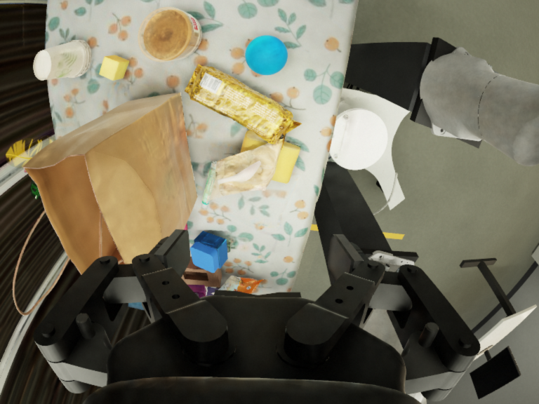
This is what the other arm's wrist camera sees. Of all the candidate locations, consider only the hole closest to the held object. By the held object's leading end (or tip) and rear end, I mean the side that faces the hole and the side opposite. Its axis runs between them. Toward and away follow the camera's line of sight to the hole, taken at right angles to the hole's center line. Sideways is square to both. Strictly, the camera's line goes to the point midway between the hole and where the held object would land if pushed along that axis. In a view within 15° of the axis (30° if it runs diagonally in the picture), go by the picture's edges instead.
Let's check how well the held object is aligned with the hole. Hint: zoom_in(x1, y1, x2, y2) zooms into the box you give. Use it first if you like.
zoom_in(130, 230, 230, 330)
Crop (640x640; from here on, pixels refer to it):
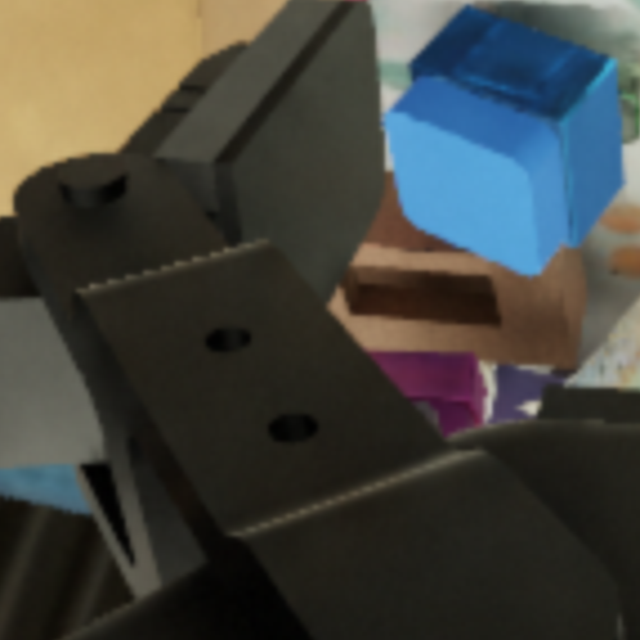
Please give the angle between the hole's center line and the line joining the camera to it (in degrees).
53
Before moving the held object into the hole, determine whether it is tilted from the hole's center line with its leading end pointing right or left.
left
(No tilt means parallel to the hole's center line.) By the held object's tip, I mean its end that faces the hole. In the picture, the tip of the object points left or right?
left
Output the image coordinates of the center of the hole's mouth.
[418, 295]
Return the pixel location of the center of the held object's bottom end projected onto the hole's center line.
[399, 368]
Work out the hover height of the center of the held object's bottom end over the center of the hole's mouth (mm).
36
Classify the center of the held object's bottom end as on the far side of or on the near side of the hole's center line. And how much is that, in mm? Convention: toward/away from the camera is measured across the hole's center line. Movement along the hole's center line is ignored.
Unclear from this view: probably between 8 mm to the near side and 5 mm to the far side. A closer look or another angle would help.
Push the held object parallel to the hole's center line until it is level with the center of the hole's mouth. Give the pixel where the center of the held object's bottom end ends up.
[418, 296]
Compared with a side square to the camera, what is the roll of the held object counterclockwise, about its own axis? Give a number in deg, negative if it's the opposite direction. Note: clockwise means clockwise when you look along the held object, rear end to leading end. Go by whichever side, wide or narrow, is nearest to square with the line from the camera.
15
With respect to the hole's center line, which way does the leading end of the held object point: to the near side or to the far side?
near side
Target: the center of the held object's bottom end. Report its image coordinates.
[400, 369]
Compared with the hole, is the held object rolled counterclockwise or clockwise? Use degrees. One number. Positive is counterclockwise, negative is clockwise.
0
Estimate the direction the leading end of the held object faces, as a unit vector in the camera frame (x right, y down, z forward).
[-0.06, -0.69, 0.72]
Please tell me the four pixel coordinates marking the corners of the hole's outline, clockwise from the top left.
[333, 262], [491, 275], [502, 327], [349, 314]
